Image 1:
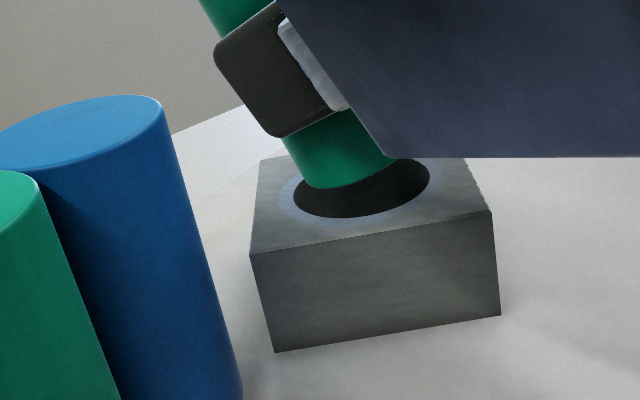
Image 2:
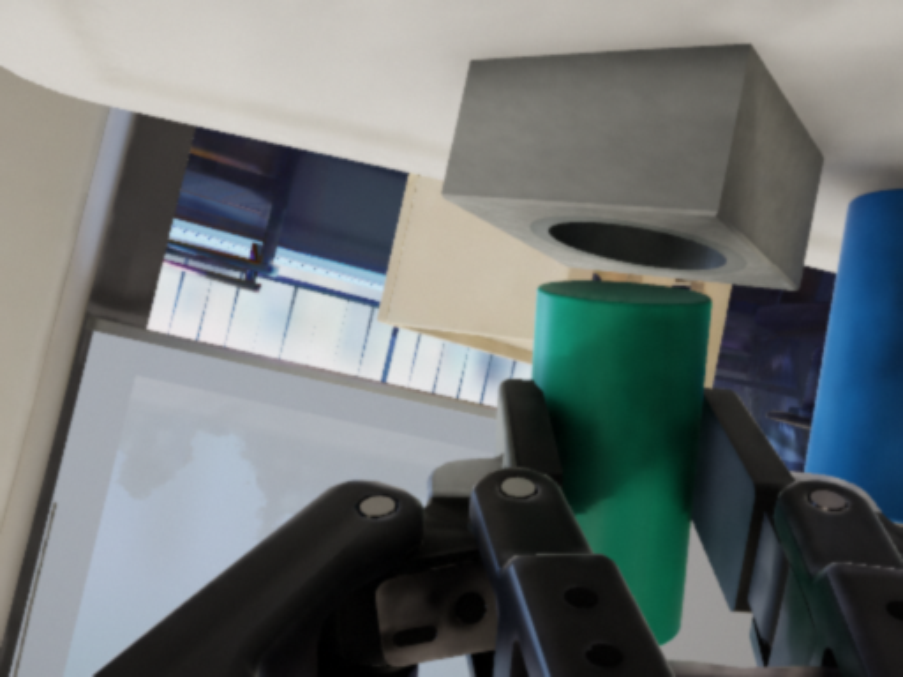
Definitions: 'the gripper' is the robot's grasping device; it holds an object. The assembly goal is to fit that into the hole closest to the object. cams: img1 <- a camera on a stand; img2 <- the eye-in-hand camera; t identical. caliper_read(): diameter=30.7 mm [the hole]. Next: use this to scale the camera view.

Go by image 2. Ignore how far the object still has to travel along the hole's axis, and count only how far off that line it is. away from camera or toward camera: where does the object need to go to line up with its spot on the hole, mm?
away from camera, 2.2 mm

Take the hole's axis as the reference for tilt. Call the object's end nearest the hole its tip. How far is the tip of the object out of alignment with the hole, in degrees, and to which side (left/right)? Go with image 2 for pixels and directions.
7 degrees, left

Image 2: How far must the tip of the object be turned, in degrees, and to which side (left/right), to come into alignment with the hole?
7 degrees, right

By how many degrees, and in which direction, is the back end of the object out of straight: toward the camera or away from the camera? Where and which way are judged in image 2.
16°, away from the camera

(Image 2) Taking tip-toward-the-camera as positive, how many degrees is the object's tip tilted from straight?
16 degrees
